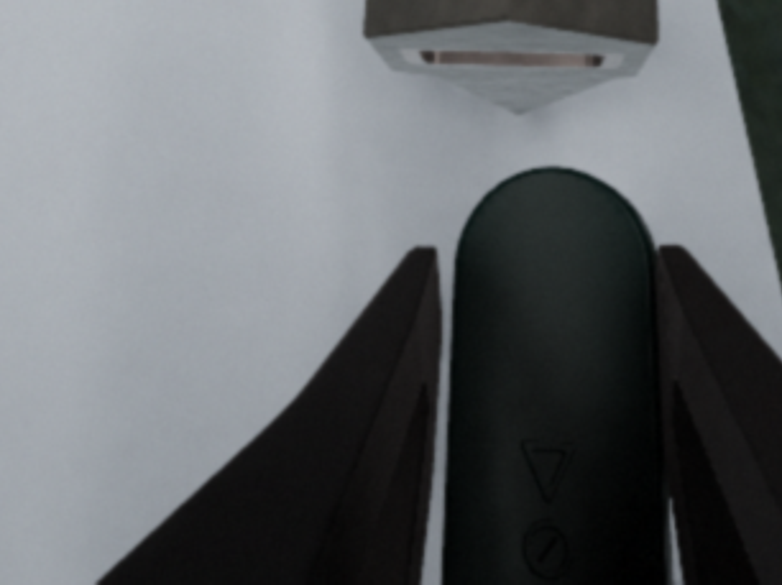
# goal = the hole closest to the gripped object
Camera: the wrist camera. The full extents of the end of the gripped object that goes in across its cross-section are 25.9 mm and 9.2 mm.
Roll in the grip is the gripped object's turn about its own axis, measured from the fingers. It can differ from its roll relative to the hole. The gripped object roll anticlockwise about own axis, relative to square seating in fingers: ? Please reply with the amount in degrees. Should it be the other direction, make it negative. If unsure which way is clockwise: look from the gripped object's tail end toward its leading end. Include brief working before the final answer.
Across its leading end, its midline runs from (514, 170) to (601, 168)
Square in the fingers, that would run from (512, 169) to (601, 170)
So it's rolled about 15° anticlockwise
Answer: 15

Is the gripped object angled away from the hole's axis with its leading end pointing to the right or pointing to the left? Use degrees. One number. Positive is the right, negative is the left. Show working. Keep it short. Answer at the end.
Leading end at (557, 169)
30 mm back along its center line: (556, 418)
If it were straight, that would be at (553, 417)
The difference has a component of 3.0 px to the right
At about 8.11 px/mm, that's 3.0 / 8.11 = 0.4 mm
Its tail end leans asin(0.4 / 30) = 1° that way, so its leading end points to the left
Answer: -1

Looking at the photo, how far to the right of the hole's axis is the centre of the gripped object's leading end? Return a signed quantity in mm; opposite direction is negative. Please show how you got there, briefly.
Leading end at (557, 169), hole at (512, 59)
Gap along the axis ≈ 16.1 mm
Pushed straight in, it lands at (558, 52)
Its miss has a component of 46.3 px to the right
Scale that way ≈ 6.97 px/mm
Offset = 46.3 / 6.97 = 6.6 mm
Answer: 6.6

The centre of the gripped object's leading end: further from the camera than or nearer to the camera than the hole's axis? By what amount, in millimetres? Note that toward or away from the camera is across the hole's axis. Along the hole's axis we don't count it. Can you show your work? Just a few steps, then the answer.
Leading end at (557, 169), hole at (512, 59)
Gap along the axis ≈ 16.1 mm
Pushed straight in, it lands at (558, 52)
Its miss has a component of 7.8 px nearer to the camera
Scale that way ≈ 1.46 px/mm
Offset = 7.8 / 1.46 = 5.3 mm
Answer: Nearer, 5.3 mm

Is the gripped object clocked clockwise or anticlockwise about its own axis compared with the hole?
Anticlockwise

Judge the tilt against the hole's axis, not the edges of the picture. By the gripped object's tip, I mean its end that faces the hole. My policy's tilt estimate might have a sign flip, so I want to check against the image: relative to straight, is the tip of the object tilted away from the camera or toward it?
The tip is tilted away from the camera.
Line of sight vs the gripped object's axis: 84 degrees
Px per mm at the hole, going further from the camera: 1.4
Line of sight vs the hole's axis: 78 degrees
